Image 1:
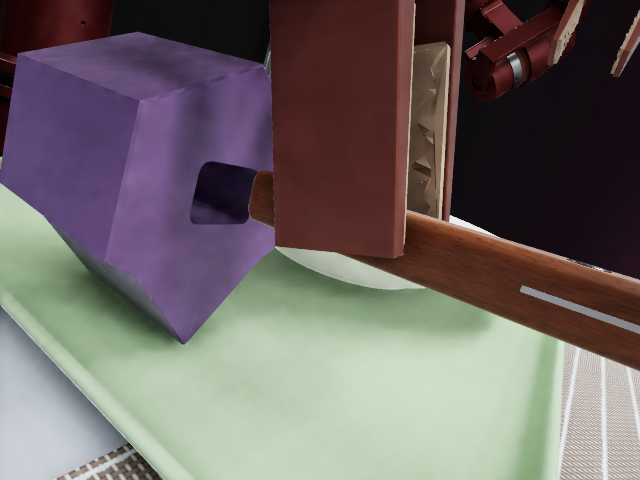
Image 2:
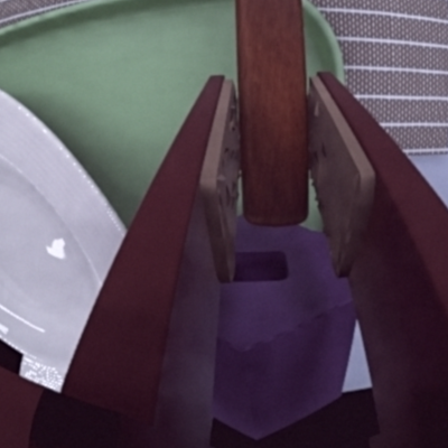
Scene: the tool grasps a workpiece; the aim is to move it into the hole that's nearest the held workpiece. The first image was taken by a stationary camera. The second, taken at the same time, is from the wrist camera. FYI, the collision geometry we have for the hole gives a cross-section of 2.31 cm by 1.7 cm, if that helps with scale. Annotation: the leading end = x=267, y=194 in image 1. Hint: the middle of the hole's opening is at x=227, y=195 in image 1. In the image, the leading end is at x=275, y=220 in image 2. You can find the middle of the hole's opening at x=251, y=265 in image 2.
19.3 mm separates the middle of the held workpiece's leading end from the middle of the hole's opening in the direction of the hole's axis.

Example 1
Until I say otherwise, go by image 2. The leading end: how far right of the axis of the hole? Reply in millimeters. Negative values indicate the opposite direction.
8
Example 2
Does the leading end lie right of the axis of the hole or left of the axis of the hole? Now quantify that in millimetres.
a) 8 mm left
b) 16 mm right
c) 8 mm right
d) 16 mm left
c
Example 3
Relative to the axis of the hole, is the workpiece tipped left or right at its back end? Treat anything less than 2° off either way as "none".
none
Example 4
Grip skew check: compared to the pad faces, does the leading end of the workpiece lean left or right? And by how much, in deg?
0.0°
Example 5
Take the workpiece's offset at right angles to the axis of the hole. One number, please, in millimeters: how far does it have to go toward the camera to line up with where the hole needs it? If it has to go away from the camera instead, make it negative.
-7 mm
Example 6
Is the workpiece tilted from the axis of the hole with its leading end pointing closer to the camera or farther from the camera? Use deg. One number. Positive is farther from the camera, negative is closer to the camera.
4.5
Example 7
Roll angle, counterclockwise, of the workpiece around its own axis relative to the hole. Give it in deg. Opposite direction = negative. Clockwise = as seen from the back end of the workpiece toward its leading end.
-0.7
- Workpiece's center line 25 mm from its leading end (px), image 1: x=361, y=227
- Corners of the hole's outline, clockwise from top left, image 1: x=202, y=159, x=262, y=170, x=246, y=224, x=185, y=224
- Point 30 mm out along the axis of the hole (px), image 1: x=314, y=238
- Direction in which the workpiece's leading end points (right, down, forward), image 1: [-0.80, -0.32, 0.50]
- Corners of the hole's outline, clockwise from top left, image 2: x=219, y=252, x=287, y=250, x=289, y=280, x=211, y=281
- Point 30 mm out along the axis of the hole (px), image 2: x=244, y=176
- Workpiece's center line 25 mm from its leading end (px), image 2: x=273, y=129
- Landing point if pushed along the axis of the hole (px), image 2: x=278, y=277
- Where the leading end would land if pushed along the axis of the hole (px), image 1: x=211, y=168
